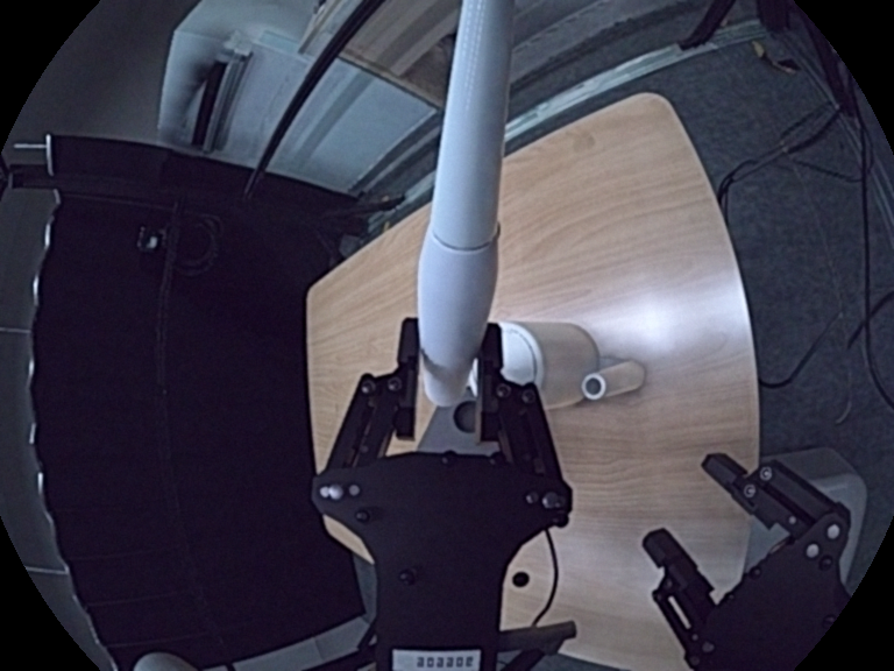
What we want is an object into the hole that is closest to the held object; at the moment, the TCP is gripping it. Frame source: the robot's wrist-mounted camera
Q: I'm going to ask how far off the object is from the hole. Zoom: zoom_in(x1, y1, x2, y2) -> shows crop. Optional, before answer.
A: zoom_in(380, 340, 550, 510)
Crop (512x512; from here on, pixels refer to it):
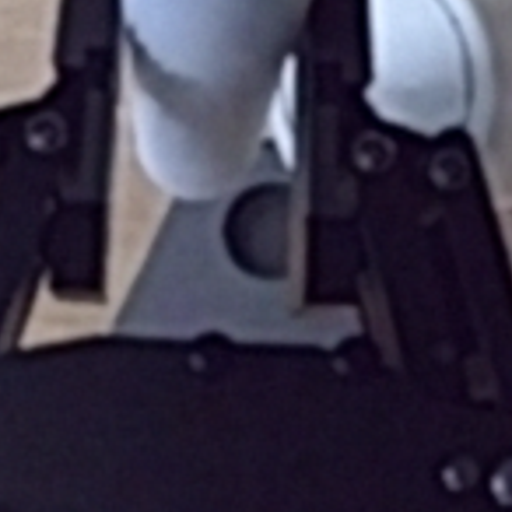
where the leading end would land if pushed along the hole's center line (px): (250, 228)
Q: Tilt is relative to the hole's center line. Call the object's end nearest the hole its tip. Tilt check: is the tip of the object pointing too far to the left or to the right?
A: left
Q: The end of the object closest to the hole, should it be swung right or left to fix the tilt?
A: It should be swung right.
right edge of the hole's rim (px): (322, 227)
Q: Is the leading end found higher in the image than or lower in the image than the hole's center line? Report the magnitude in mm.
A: higher, 0.6 mm
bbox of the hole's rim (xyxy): [221, 180, 322, 279]
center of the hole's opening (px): (271, 229)
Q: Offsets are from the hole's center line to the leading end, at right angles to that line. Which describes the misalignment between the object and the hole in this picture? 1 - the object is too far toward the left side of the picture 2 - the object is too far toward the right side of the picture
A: 1
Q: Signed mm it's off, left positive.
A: 6.3 mm
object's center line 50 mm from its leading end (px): (206, 65)
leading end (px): (197, 144)
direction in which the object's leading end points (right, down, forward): [-0.03, 0.40, 0.92]
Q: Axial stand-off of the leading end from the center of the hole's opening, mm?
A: Hard to tell from nearly end-on: about 73 to 104 mm. A side view would help.
